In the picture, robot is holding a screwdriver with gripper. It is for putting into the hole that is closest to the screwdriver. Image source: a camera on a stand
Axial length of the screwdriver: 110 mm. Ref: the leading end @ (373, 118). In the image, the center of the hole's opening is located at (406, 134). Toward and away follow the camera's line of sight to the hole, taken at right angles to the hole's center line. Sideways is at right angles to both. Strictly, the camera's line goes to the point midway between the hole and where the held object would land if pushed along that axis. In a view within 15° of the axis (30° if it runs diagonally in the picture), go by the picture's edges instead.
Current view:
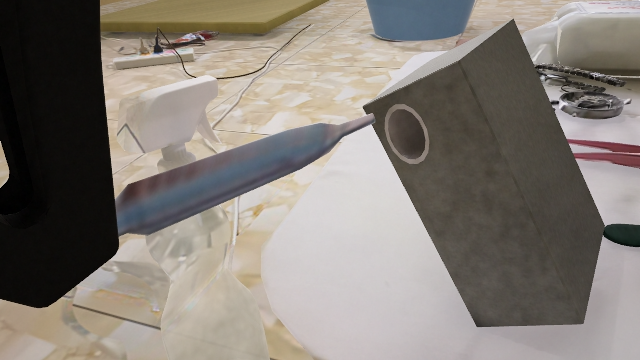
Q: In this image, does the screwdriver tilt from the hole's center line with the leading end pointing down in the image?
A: Yes
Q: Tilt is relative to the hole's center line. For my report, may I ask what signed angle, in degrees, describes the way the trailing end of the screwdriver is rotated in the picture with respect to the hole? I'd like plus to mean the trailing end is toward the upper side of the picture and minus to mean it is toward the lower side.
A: +10°
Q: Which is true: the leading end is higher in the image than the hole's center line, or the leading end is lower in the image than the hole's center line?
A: Higher
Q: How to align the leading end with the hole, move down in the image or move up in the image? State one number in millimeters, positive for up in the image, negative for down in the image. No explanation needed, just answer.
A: -9.6
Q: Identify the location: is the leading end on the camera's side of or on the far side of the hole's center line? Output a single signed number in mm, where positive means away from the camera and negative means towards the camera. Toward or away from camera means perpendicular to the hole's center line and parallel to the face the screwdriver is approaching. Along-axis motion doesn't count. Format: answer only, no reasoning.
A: 3.4
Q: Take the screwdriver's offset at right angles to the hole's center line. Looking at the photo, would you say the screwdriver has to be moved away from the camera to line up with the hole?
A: No
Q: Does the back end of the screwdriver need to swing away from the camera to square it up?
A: No
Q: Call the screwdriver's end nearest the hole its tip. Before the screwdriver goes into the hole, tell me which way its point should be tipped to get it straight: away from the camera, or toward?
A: Away
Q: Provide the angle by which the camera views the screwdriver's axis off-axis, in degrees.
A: 39°
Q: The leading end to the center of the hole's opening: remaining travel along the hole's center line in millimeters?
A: 2.4 mm
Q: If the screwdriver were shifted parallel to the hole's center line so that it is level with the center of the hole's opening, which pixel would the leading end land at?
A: (377, 115)
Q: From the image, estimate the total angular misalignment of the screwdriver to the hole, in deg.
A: 11°
